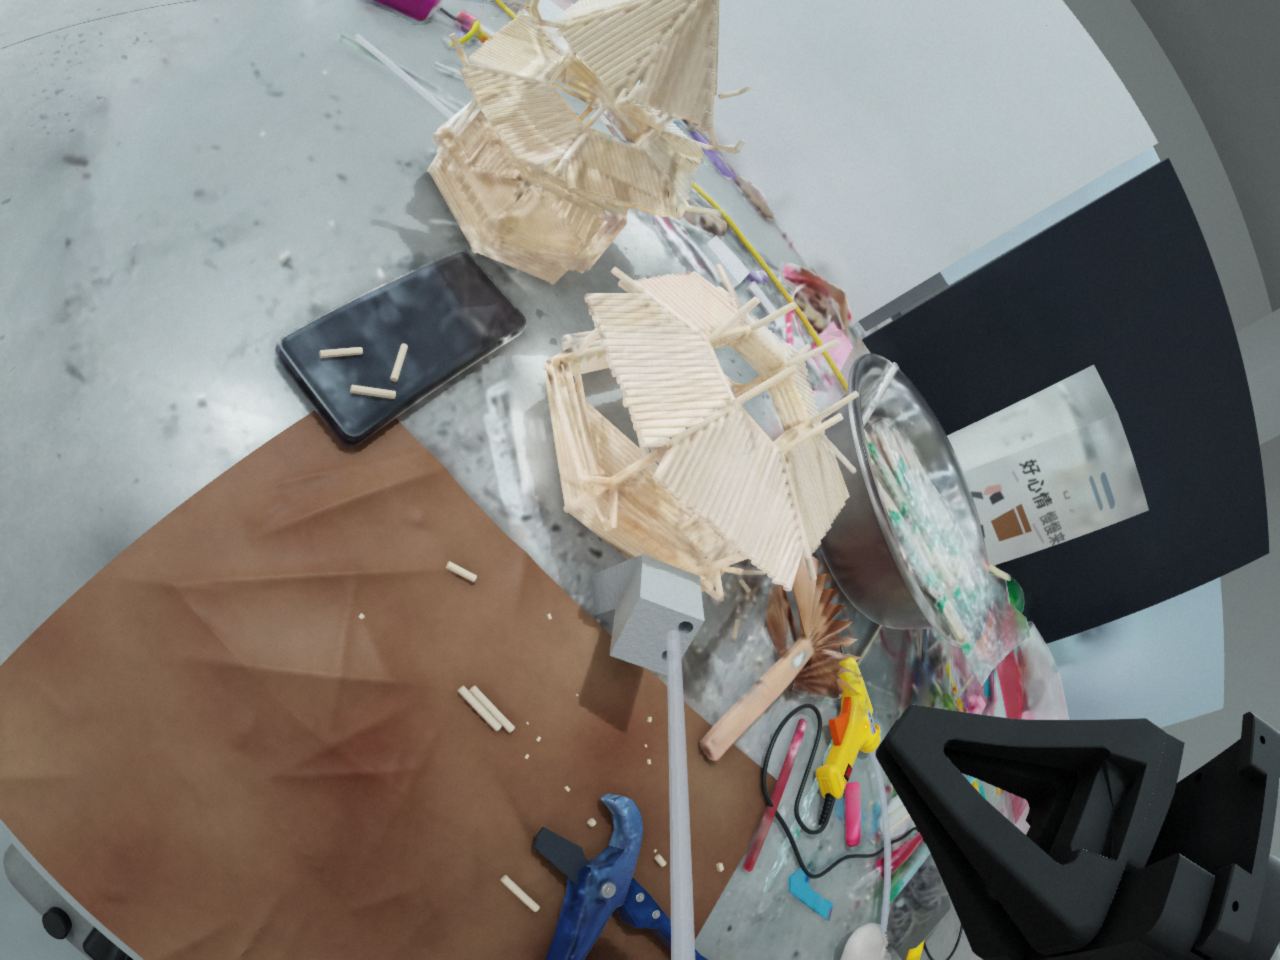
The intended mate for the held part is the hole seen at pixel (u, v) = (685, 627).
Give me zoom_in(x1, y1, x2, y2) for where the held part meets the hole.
zoom_in(620, 600, 720, 700)
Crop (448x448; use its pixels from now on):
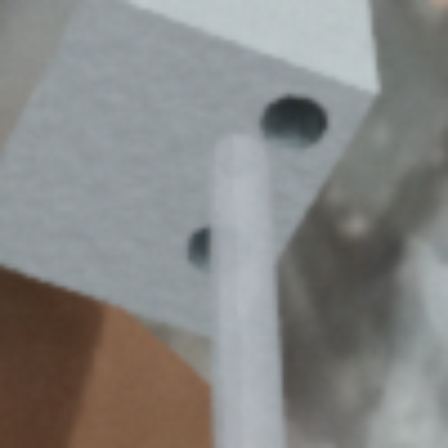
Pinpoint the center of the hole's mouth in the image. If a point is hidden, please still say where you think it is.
[293, 123]
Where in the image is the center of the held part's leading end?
[238, 157]
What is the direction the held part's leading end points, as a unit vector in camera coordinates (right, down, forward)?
[0.03, -0.35, 0.94]
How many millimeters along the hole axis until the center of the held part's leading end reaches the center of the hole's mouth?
2 mm
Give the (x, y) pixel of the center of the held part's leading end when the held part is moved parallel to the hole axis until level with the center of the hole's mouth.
[237, 149]
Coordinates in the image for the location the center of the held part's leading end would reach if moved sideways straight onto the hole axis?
[294, 131]
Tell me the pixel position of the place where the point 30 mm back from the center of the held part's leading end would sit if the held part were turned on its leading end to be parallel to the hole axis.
[242, 323]
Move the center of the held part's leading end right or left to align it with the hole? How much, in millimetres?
Right, 7 mm
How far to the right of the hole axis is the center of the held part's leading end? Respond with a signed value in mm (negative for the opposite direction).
-7
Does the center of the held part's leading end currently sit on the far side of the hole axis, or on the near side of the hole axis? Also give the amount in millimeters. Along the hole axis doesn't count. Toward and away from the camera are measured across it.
Far side, 3 mm
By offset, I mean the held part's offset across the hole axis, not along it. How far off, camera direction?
3 mm too far from the camera.
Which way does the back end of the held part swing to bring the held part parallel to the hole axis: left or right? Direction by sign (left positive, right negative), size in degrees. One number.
0
